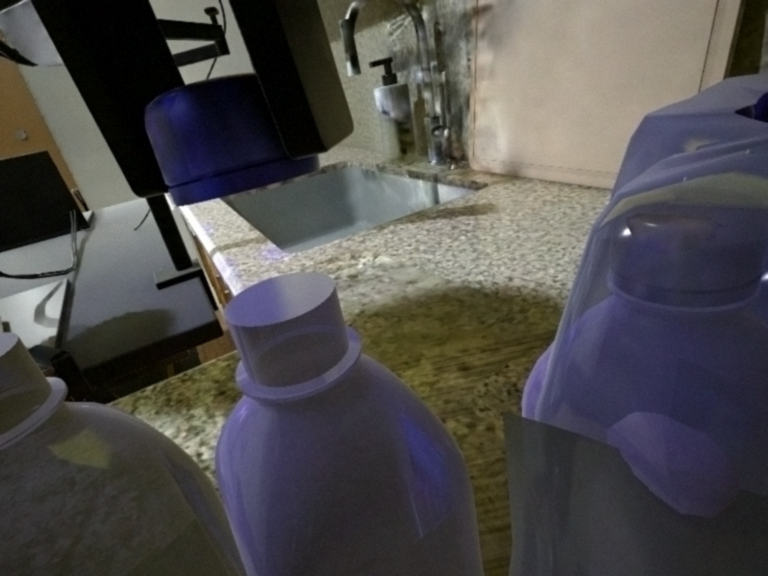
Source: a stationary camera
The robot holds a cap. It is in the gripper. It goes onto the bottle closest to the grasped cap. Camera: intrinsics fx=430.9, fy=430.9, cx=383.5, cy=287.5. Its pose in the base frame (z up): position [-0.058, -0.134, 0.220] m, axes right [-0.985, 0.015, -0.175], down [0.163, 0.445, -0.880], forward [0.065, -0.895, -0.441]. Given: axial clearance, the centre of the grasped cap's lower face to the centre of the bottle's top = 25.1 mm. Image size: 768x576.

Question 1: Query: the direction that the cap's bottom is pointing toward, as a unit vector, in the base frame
[-0.06, 0.12, -0.99]
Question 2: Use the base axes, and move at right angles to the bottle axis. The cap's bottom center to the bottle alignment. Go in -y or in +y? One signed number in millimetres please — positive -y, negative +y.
-2.3
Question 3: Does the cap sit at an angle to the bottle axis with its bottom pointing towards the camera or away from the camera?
towards
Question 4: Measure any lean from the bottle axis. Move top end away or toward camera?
toward
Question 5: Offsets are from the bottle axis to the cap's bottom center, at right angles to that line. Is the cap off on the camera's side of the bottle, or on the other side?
the other side
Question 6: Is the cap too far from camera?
Yes
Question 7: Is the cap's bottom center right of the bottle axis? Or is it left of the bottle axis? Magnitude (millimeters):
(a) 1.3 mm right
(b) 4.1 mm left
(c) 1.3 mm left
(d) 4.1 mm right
a
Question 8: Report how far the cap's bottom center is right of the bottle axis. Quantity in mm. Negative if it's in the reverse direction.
1.3
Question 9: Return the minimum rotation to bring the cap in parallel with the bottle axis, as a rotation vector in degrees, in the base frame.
[-7, -3, 0]
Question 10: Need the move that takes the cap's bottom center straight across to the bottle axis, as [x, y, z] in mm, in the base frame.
[0.6, 2.3, 0.0]
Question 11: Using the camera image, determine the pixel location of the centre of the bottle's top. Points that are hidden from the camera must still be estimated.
(279, 295)
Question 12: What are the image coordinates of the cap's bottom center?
(251, 186)
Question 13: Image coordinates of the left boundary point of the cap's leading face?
(176, 206)
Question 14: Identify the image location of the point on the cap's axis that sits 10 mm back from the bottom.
(234, 137)
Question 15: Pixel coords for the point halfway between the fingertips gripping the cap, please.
(248, 167)
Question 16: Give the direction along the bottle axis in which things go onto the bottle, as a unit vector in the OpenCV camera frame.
[0.17, 0.88, 0.44]
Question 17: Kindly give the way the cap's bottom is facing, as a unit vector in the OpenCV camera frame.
[0.23, 0.92, 0.32]
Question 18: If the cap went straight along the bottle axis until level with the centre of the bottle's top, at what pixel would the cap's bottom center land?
(284, 290)
